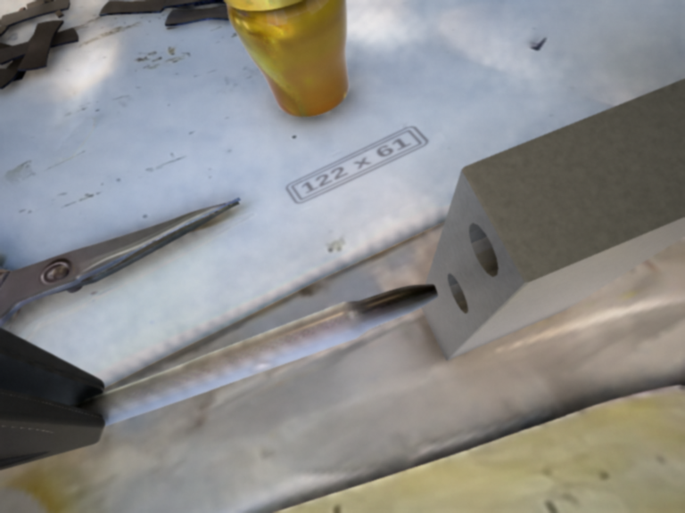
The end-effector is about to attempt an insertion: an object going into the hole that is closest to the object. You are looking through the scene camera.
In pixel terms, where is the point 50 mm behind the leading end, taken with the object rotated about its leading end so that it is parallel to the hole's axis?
[258, 364]
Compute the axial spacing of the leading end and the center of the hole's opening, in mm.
4.1 mm
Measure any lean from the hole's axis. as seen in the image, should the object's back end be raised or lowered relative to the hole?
it should be lowered.
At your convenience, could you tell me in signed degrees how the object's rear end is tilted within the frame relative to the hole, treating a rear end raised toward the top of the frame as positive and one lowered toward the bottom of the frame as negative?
+3°
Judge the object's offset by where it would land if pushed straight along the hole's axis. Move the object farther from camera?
No
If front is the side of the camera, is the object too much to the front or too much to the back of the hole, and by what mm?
Too much to the back, 2.3 mm.
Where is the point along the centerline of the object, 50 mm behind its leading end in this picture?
[257, 353]
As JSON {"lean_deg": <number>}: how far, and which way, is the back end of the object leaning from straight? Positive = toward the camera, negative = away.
{"lean_deg": -4}
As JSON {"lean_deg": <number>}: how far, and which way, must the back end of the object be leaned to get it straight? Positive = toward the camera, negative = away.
{"lean_deg": 4}
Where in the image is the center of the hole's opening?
[457, 293]
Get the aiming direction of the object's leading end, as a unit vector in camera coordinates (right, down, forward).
[0.94, -0.33, -0.02]
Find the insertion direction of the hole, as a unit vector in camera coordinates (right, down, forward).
[0.92, -0.38, 0.06]
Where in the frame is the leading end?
[436, 290]
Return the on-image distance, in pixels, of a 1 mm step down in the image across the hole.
3.9
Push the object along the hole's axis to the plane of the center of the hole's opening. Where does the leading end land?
[451, 284]
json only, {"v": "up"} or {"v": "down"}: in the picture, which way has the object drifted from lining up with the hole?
{"v": "up"}
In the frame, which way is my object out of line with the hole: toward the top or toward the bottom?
top
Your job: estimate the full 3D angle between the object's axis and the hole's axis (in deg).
5 degrees
